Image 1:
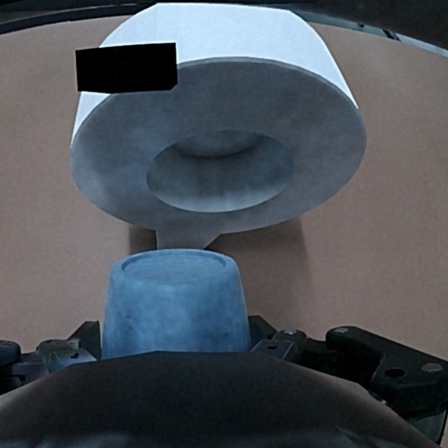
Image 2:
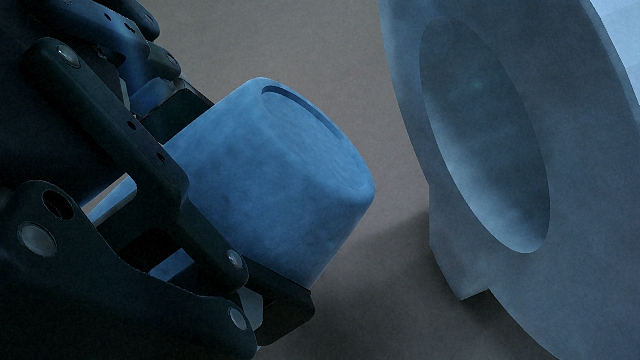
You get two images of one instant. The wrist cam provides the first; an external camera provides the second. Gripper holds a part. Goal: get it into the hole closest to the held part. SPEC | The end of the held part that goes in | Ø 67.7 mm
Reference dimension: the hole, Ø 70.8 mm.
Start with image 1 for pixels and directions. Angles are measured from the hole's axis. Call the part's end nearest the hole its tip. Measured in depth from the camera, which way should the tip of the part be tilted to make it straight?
Away from the camera
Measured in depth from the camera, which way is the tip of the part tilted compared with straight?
Toward the camera
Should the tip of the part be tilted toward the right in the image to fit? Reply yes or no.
no
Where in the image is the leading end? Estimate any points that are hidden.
(173, 263)
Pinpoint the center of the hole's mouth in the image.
(221, 178)
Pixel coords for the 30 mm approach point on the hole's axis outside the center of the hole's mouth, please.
(227, 238)
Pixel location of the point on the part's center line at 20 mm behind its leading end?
(175, 307)
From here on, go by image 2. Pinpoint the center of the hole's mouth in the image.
(474, 137)
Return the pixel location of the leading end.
(317, 135)
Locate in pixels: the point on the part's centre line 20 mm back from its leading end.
(275, 178)
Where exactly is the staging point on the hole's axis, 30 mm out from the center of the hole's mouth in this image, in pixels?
(378, 175)
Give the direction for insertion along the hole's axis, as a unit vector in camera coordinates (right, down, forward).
[0.93, -0.37, 0.07]
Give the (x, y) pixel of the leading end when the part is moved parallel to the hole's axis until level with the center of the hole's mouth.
(436, 89)
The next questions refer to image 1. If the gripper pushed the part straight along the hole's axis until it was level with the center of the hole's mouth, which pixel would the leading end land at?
(171, 179)
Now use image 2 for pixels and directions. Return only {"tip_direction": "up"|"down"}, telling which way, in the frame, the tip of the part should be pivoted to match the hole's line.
{"tip_direction": "down"}
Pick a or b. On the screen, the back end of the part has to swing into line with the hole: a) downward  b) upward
b
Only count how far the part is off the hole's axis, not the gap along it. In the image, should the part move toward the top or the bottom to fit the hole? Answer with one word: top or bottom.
bottom
